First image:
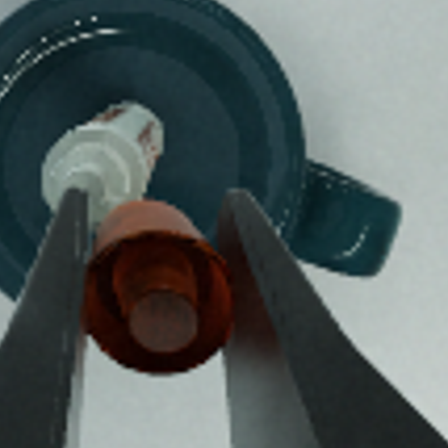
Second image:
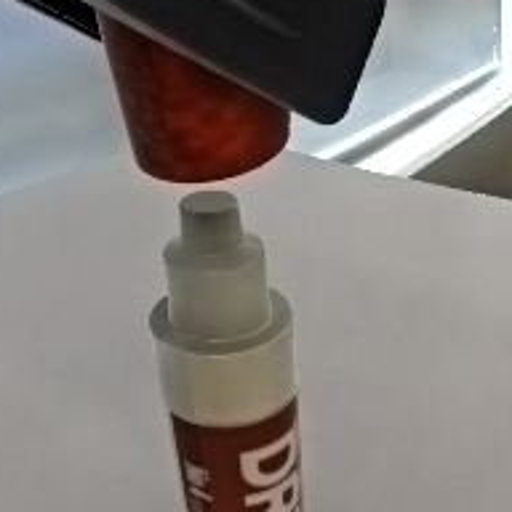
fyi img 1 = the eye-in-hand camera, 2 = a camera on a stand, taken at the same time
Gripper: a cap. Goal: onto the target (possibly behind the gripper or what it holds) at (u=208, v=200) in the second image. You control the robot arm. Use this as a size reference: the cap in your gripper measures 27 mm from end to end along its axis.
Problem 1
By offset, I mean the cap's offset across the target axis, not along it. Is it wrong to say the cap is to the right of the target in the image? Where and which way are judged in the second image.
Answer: No
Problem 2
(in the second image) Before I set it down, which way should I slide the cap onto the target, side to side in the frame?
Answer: Left
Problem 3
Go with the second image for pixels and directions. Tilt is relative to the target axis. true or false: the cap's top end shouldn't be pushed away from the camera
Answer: false
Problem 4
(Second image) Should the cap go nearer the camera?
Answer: No
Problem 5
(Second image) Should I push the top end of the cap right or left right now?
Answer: Right
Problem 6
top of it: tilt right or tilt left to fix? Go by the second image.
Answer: right
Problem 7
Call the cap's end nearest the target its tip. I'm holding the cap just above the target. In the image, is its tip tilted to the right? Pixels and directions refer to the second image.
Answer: Yes
